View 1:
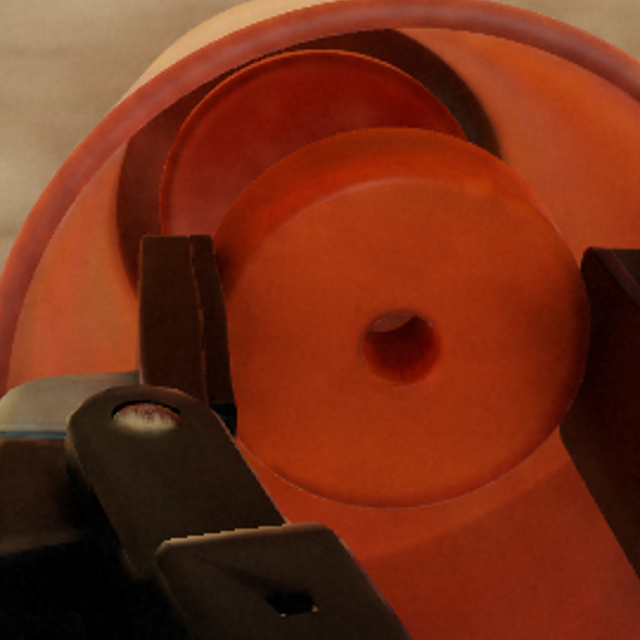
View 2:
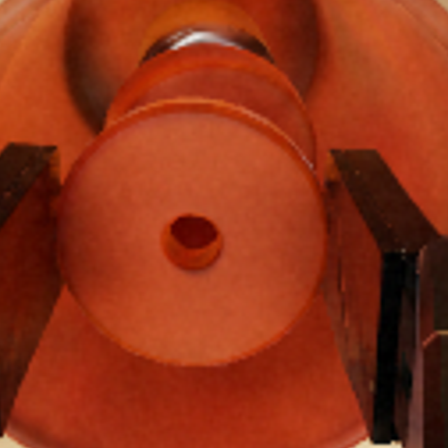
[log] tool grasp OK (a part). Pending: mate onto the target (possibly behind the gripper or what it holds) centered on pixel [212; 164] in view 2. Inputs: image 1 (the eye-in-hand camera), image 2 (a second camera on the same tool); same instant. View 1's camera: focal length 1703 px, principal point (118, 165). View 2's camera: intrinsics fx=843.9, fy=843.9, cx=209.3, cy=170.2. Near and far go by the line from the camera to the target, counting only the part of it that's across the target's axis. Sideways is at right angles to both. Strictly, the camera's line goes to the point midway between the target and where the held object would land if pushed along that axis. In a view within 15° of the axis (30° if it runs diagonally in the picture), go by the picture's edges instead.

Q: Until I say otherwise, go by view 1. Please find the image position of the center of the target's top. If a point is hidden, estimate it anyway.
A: (321, 209)
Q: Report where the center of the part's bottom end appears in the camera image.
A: (382, 298)
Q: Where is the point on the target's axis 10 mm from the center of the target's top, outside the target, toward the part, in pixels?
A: (329, 232)
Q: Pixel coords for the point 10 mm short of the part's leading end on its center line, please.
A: (399, 343)
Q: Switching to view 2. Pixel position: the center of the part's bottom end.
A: (195, 223)
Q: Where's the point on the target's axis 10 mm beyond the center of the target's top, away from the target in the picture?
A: (215, 187)
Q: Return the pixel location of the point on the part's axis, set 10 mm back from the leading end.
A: (193, 248)
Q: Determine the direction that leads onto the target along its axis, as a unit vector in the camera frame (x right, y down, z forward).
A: [-0.05, -0.39, 0.92]
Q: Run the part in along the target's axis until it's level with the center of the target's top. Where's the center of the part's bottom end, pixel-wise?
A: (190, 153)
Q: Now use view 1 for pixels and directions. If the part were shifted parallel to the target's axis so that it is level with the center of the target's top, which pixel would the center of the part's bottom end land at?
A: (353, 226)
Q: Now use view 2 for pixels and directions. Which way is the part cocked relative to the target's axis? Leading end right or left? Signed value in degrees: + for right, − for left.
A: 2
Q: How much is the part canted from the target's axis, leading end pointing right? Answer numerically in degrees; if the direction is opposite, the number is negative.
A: 2
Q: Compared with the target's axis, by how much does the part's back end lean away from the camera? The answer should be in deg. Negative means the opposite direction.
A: -7
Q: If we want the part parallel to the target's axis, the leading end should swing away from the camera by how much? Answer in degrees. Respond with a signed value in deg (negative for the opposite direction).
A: -7
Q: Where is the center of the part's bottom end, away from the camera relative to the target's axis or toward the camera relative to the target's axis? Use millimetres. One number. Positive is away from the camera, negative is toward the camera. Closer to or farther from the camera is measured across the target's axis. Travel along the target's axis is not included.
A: -2.4
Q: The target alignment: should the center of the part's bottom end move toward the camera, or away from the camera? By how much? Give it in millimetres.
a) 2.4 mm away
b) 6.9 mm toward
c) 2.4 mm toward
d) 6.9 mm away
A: a
